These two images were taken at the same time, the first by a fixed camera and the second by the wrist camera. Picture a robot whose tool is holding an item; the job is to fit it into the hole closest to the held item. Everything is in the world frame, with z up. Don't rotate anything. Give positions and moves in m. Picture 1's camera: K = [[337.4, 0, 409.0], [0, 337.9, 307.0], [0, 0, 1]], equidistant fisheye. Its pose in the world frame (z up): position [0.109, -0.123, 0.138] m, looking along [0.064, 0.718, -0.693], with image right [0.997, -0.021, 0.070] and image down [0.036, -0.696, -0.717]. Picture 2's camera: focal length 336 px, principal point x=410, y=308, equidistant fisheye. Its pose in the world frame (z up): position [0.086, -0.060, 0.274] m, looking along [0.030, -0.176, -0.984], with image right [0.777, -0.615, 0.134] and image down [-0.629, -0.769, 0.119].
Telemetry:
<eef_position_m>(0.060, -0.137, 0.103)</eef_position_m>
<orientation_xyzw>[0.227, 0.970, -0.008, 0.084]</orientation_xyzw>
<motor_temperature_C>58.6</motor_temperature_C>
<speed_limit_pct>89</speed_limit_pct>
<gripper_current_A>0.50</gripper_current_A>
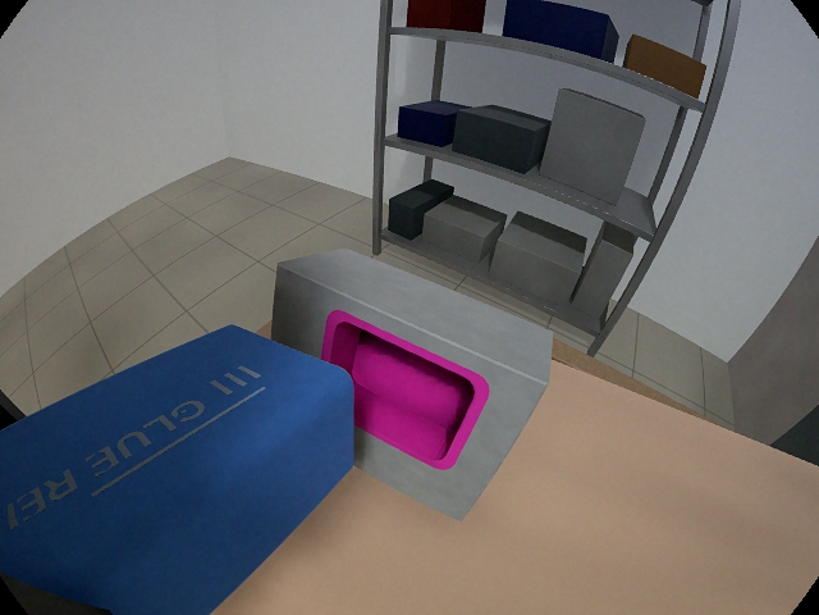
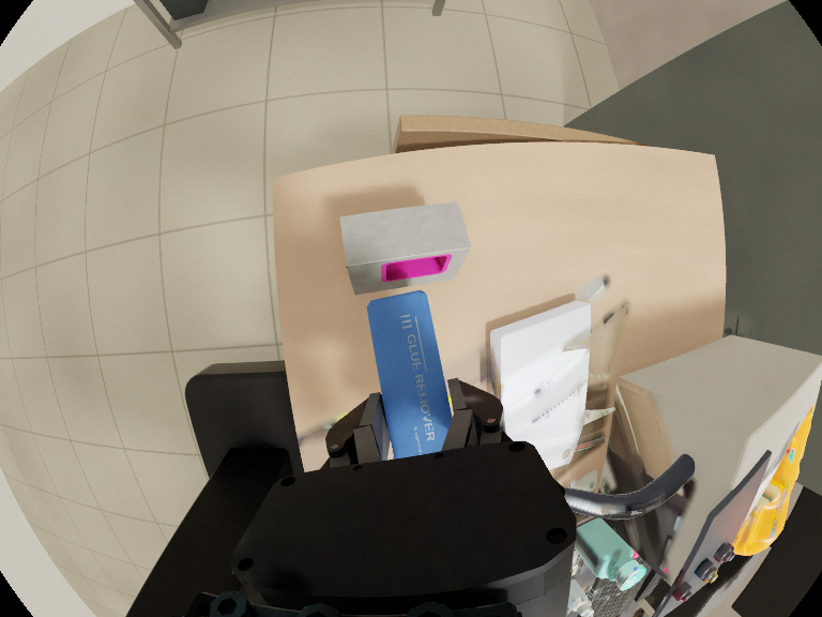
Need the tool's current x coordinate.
0.060 m

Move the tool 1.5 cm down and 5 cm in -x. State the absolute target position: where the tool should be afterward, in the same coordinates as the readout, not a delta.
(0.010, -0.137, 0.088)
